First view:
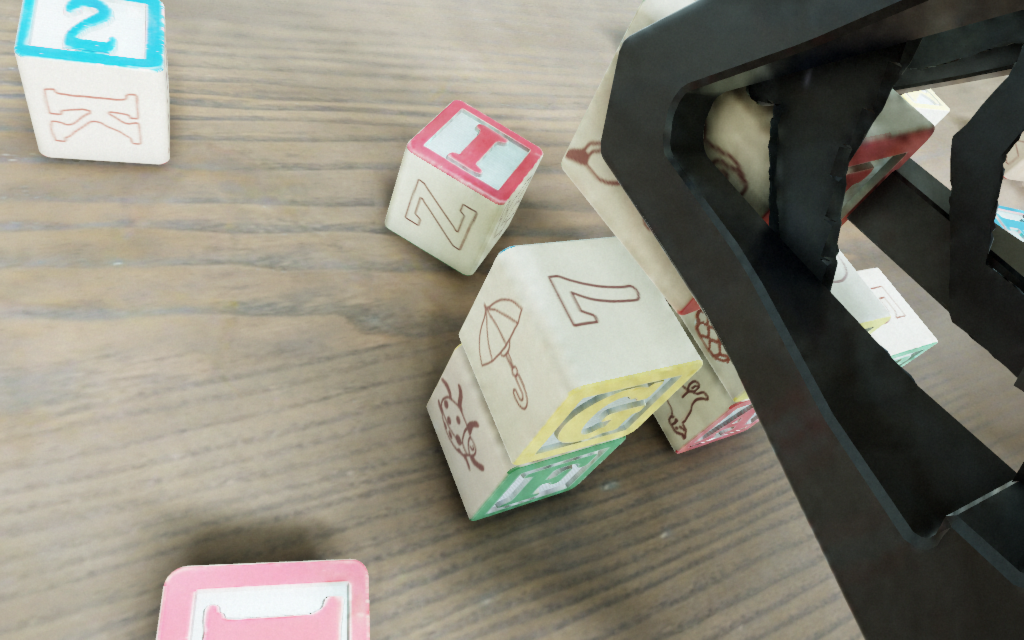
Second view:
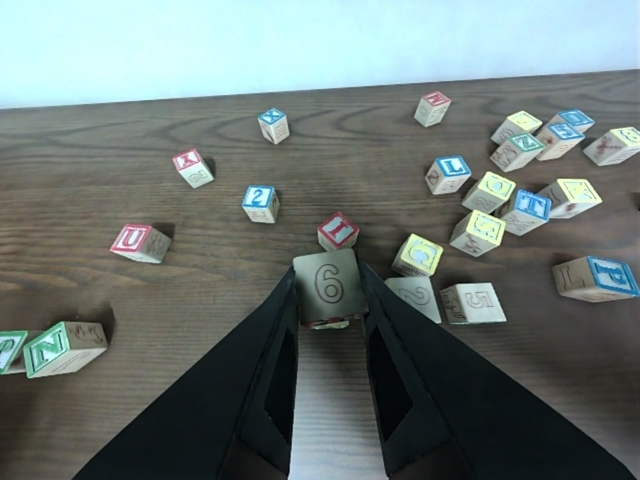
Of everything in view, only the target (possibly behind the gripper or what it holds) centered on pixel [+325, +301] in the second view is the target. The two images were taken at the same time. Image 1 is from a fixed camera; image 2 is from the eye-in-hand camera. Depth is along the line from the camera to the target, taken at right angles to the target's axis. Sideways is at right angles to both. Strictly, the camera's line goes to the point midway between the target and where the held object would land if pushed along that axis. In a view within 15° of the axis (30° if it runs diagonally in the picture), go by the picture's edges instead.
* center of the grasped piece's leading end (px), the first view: [677, 223]
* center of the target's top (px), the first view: [605, 303]
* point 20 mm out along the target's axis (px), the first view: [662, 228]
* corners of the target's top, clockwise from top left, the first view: [503, 244], [630, 233], [708, 361], [575, 391]
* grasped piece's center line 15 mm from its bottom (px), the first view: [732, 149]
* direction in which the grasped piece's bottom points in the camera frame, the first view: [-0.33, 0.59, 0.74]
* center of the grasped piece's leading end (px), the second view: [328, 295]
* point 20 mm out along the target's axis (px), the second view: [324, 295]
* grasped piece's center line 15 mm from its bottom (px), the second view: [328, 290]
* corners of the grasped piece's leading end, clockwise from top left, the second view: [300, 275], [347, 267], [359, 318], [307, 328]
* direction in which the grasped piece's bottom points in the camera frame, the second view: [0.04, 0.46, 0.89]
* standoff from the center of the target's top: 21 mm
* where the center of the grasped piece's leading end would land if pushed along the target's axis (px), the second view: [328, 301]
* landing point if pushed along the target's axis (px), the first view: [616, 303]

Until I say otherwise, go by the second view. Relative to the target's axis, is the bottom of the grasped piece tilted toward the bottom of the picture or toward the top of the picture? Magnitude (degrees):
down, 1.1°

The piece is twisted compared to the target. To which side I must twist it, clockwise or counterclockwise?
Clockwise

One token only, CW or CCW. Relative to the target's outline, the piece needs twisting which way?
CW

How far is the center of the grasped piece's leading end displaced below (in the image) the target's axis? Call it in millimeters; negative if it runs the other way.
0

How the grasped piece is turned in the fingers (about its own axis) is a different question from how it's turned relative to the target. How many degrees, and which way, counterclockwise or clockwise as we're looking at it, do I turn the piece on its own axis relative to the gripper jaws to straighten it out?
7.5 degrees clockwise

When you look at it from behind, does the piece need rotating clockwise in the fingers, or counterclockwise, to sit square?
clockwise

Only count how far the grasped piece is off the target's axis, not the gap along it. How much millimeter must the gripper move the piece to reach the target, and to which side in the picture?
2 mm to the left

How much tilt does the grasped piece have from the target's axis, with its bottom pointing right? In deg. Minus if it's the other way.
0.0
